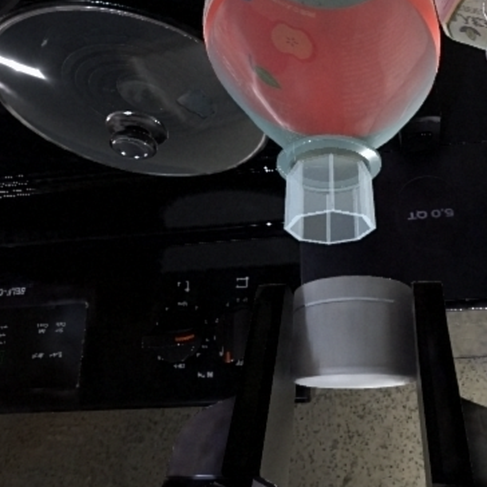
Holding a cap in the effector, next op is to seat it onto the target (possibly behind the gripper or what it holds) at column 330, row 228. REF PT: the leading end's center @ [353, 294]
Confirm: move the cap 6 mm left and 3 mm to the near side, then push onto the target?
Not yet. Swing the cap's rear end 4° to the far side, pivoting on its leading end. Then make that move, and guide it straight on.

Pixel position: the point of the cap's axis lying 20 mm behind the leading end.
[356, 381]

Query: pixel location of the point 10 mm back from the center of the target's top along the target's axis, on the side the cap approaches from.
[330, 263]

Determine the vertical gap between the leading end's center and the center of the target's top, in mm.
18 mm

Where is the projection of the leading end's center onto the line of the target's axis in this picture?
[331, 292]

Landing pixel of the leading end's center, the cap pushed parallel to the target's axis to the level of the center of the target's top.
[350, 231]

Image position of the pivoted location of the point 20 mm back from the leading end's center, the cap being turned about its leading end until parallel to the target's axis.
[357, 381]

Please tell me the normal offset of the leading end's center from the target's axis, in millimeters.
6 mm
